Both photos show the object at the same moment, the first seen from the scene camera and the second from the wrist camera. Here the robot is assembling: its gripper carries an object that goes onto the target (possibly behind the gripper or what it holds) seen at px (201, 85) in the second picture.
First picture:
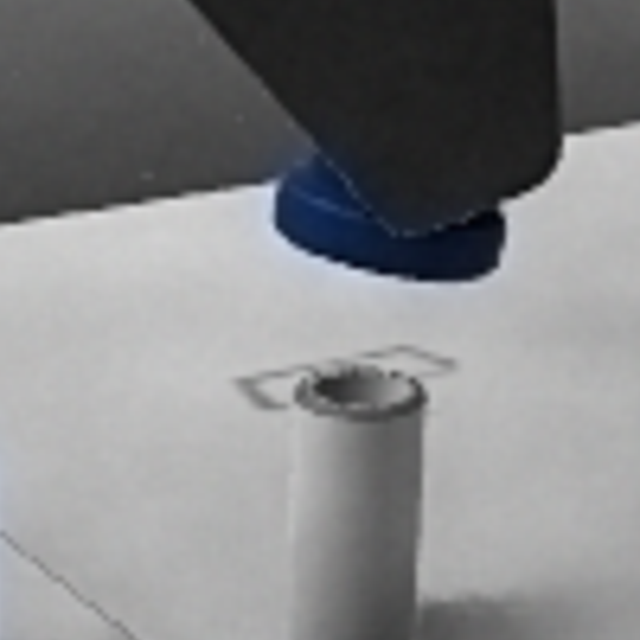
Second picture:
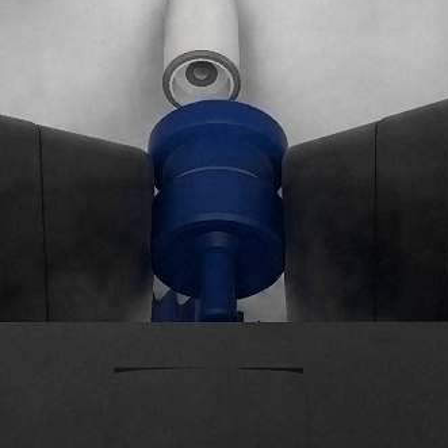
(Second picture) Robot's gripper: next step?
Tilt the object's back end 10 degrees to the near side, pivoting on its leading end. Shift the object 2 mm left and 2 mm to the near side. Then slide it straight on.
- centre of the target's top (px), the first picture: (360, 387)
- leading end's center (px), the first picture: (384, 246)
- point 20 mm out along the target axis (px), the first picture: (365, 68)
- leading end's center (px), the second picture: (217, 145)
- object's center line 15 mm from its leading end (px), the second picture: (217, 260)
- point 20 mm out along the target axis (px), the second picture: (201, 204)
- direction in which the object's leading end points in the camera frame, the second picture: [0.04, -0.67, 0.74]
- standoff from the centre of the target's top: 9 mm
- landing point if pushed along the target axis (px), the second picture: (217, 97)
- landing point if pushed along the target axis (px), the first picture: (381, 377)
